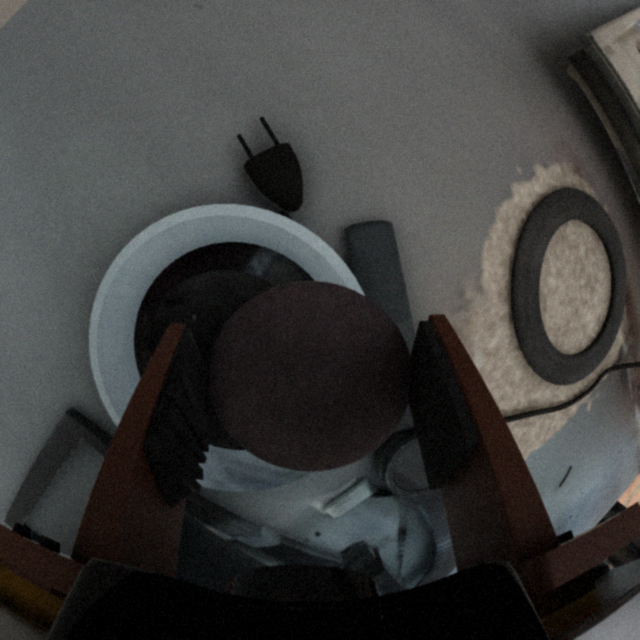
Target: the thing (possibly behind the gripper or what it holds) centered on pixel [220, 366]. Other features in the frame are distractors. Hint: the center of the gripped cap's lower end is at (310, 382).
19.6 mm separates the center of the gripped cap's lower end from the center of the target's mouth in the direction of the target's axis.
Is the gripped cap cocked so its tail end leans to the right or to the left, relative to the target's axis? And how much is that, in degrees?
3° left

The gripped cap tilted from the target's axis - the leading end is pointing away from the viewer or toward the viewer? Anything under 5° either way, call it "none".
none

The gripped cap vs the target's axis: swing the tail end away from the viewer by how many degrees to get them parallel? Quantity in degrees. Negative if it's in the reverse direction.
-1

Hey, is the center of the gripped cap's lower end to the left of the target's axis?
no

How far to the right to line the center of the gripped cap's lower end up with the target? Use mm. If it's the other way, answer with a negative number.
-28.8

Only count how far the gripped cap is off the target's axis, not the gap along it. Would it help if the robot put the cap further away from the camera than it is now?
Yes

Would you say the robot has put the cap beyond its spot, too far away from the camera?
No
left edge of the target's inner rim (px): (97, 324)
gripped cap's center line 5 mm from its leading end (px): (310, 389)
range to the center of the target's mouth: 11.3 cm
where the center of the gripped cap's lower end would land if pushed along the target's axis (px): (306, 362)
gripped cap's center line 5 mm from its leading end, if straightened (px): (311, 388)
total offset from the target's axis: 30.5 mm
